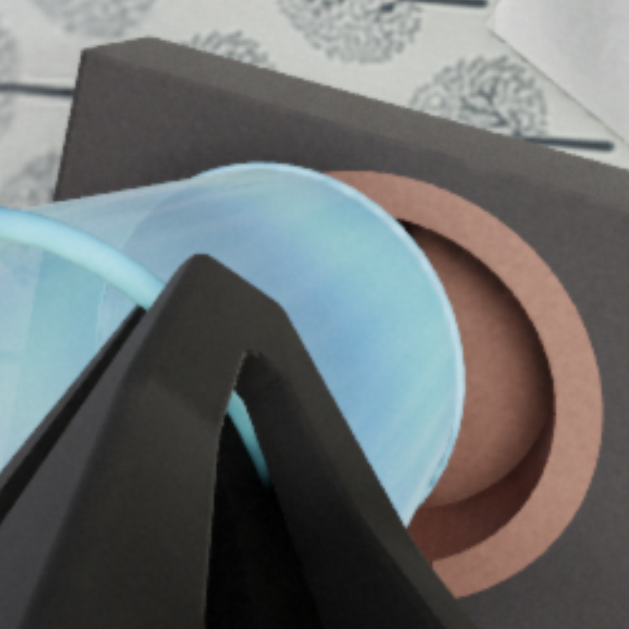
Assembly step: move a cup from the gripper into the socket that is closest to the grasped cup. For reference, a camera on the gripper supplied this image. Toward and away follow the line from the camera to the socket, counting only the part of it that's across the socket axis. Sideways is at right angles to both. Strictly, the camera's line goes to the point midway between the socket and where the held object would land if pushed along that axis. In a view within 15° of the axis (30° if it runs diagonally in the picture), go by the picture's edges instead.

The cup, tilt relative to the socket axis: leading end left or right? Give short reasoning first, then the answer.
Leading end at (268, 357)
10 mm back along its center line: (250, 370)
If it were straight, that would be at (255, 375)
The difference has a component of 6.5 px left
At about 4.87 px/mm, that's 6.5 / 4.87 = 1.3 mm
Its rear end leans asin(1.3 / 10) = 7° that way, so its leading end points right
Answer: Right
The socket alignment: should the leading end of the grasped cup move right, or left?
Right
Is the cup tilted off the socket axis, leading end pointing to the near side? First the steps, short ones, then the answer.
Leading end at (268, 357)
10 mm back along its center line: (250, 370)
If it were straight, that would be at (255, 375)
The difference has a component of 2.1 px to the near side
At about 4.35 px/mm, that's 2.1 / 4.35 = 0.5 mm
Its rear end leans asin(0.5 / 10) = 3° that way, so its leading end points to the far side
Answer: No
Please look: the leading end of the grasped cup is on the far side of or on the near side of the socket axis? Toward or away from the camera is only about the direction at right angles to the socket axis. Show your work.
Leading end at (268, 357), socket at (363, 392)
Gap along the axis ≈ 24.1 mm
Pushed straight in, it lands at (297, 318)
Its miss has a component of 26.5 px to the near side
Scale that way ≈ 3.83 px/mm
Offset = 26.5 / 3.83 = 6.9 mm
Answer: Near side
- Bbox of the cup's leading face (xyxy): [100, 162, 465, 554]
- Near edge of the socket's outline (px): (453, 241)
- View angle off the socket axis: 27°
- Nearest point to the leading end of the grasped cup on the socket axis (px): (341, 439)
